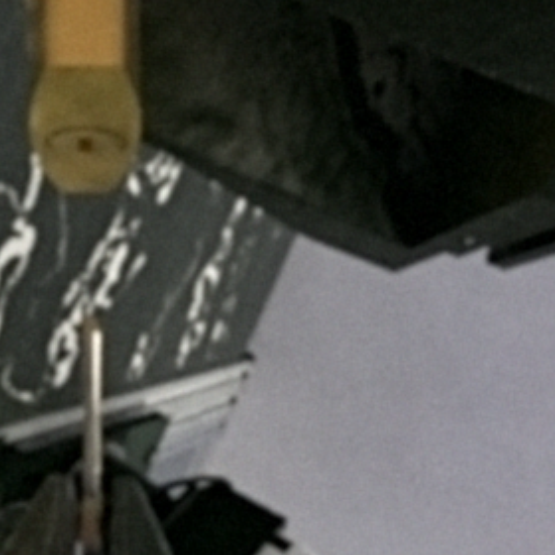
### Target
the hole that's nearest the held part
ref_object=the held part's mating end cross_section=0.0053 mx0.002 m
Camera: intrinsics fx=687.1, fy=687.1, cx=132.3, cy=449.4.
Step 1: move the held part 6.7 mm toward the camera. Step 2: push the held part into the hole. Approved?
No. That move goes the wrong way. Tilt the held part's rear end 4.9 degrees toward the camera, pivoting on its leading end. Twist it 4.5 degrees clockwise, as seen from its rear end. Move the held part 6.7 mm away from the camera. Then guide it straight in.
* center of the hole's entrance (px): (85, 145)
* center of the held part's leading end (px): (91, 319)
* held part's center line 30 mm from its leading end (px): (91, 525)
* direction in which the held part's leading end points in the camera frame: [0.01, -0.99, -0.16]
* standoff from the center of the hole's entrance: 26.1 mm
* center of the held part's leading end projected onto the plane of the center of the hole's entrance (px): (88, 127)
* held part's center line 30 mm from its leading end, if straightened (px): (93, 529)
